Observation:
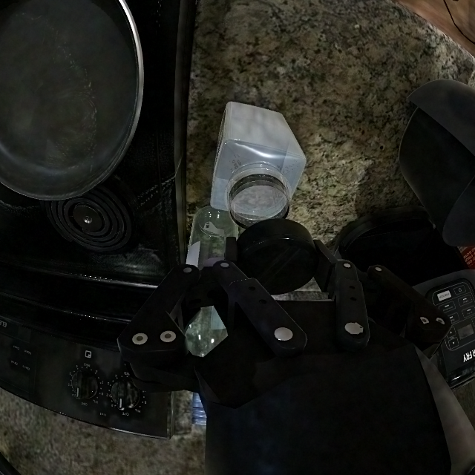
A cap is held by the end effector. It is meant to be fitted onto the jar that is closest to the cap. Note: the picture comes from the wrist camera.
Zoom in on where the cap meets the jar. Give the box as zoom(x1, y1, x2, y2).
zoom(190, 160, 330, 300)
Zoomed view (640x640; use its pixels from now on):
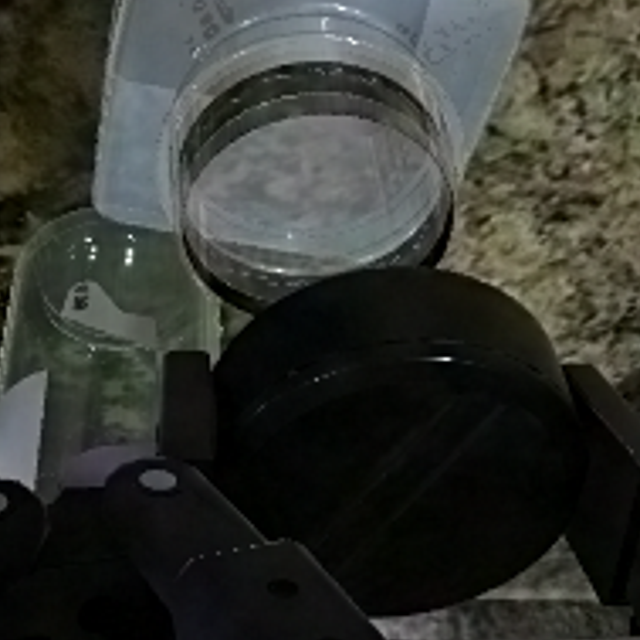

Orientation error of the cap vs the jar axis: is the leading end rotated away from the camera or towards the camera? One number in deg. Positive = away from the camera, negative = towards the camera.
+6

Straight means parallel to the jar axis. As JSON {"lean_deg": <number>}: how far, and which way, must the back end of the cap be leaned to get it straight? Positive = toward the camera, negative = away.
{"lean_deg": -6}

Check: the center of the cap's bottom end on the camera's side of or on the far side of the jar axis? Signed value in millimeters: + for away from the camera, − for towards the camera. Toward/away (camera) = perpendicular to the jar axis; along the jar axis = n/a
+8.4

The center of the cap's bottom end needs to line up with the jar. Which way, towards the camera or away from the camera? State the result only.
Towards

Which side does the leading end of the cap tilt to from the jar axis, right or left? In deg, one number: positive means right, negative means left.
-1

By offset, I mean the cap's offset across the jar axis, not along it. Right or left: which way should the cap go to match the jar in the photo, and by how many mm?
Left, 6.2 mm
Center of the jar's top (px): (319, 228)
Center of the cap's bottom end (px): (383, 410)
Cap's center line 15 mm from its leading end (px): (396, 483)
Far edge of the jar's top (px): (335, 330)
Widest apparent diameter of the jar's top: 289 px
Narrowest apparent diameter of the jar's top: 222 px
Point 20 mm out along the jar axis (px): (329, 311)
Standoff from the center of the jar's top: 34.0 mm
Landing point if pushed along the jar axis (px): (360, 260)
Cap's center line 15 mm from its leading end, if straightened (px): (395, 490)
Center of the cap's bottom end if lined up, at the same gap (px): (337, 378)
